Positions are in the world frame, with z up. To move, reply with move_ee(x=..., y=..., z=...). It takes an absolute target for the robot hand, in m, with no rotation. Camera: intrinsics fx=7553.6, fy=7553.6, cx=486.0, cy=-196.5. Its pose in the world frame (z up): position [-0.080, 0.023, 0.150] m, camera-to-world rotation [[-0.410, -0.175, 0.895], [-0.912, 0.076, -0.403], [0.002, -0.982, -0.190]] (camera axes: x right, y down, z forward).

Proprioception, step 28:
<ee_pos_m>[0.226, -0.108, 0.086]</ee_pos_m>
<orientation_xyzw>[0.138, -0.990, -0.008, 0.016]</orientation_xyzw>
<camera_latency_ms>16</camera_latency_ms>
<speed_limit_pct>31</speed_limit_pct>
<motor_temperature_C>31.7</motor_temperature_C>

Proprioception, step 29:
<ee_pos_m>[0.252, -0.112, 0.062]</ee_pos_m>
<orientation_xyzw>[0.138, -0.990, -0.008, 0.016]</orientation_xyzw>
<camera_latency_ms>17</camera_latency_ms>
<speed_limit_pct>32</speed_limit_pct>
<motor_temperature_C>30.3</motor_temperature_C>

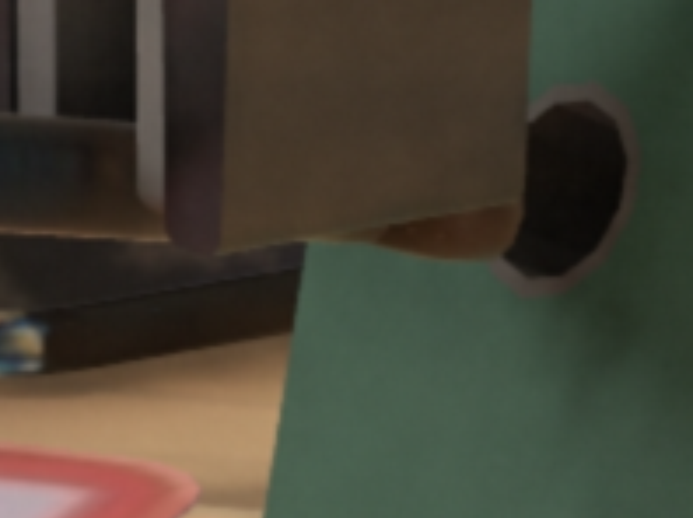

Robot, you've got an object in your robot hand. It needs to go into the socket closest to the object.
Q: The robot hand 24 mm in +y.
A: move_ee(x=0.252, y=-0.088, z=0.062)
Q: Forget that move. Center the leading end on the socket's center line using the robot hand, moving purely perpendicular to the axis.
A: move_ee(x=0.252, y=-0.113, z=0.064)
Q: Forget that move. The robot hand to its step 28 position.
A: move_ee(x=0.226, y=-0.108, z=0.086)
